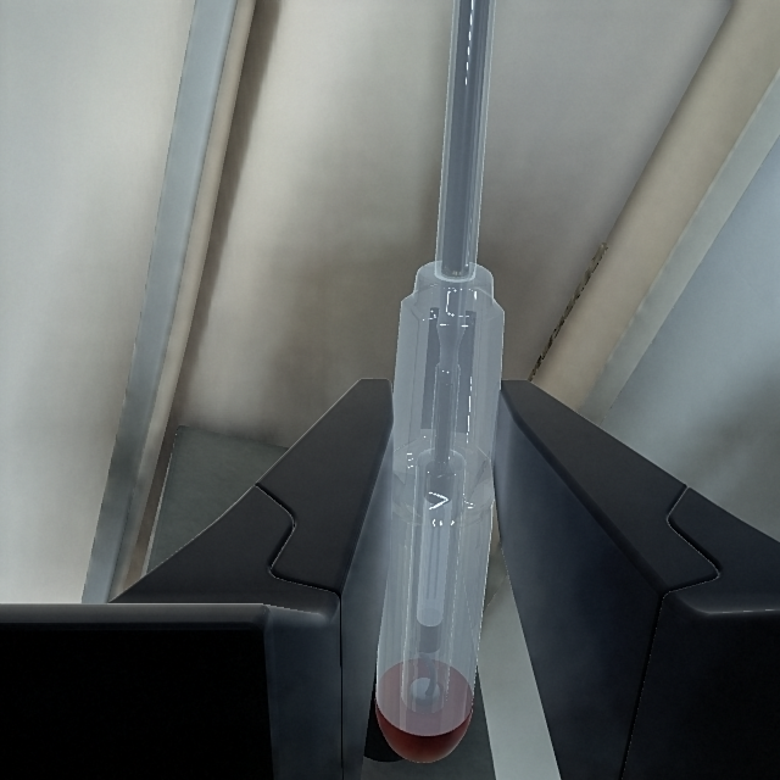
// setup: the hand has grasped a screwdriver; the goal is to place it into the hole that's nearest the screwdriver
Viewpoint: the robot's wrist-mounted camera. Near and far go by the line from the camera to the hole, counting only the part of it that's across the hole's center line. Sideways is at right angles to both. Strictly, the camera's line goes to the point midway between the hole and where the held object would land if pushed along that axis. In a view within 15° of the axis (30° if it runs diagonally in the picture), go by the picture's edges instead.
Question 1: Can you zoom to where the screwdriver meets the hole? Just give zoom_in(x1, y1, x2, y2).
zoom_in(220, 300, 700, 780)
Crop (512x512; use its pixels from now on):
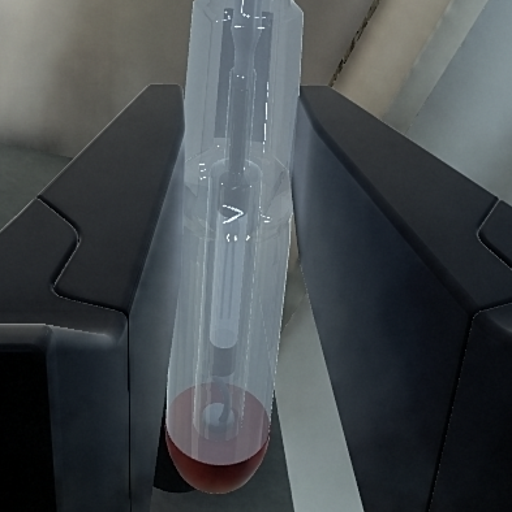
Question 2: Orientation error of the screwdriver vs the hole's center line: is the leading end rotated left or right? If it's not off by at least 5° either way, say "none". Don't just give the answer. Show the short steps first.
Leading end at (214, 462)
50 mm back along its center line: (234, 185)
If it were straight, that would be at (359, 232)
The difference has a component of 131.3 px left
At about 8.42 px/mm, that's 131.3 / 8.42 = 15.6 mm
Its rear end leans asin(15.6 / 50) = 18° that way, so its leading end points right
Answer: Right
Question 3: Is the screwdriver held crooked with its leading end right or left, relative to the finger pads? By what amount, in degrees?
Left, 1°
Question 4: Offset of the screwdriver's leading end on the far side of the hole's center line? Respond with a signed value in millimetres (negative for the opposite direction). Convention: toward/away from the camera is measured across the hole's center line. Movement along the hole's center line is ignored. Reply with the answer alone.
-9.2
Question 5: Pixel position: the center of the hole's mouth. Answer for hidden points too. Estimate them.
(170, 446)
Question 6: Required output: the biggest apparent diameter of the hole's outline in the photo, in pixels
99 px
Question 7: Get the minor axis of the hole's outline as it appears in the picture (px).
81 px
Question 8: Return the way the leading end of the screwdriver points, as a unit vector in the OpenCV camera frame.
[-0.03, 0.87, 0.49]
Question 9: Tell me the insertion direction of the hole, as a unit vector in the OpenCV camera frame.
[-0.32, 0.77, 0.56]
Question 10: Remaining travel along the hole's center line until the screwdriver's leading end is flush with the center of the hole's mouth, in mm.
15.2 mm
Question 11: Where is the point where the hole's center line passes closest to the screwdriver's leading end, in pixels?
(200, 393)
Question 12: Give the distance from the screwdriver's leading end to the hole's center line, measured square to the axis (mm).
11.6 mm
